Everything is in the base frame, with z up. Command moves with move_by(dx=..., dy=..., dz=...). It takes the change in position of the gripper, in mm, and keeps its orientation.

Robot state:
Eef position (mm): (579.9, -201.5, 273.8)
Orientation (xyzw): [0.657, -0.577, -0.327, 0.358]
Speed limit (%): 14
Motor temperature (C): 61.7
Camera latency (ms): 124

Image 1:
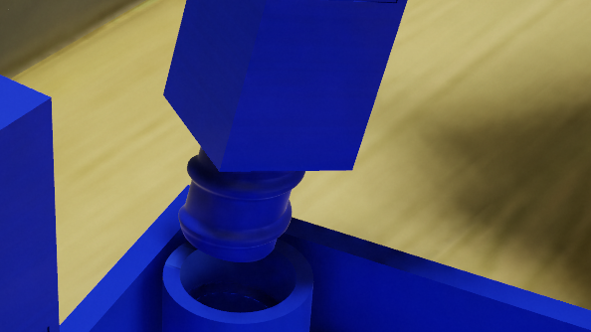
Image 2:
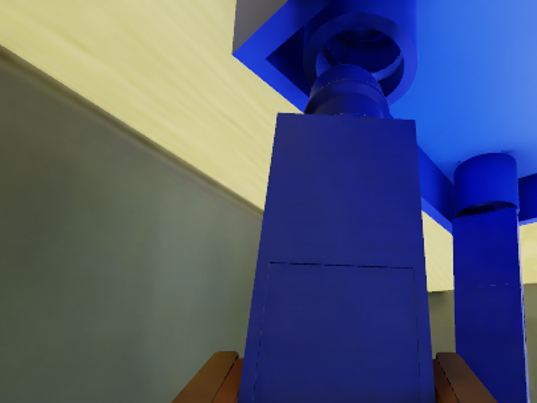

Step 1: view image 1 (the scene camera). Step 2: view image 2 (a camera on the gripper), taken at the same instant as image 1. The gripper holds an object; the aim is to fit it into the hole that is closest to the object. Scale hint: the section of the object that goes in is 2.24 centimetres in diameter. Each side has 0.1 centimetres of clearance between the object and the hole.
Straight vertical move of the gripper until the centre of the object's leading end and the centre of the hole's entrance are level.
move_by(dx=0.0, dy=0.0, dz=-8.3)
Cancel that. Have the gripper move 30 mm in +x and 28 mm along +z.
move_by(dx=30.0, dy=0.0, dz=28.0)
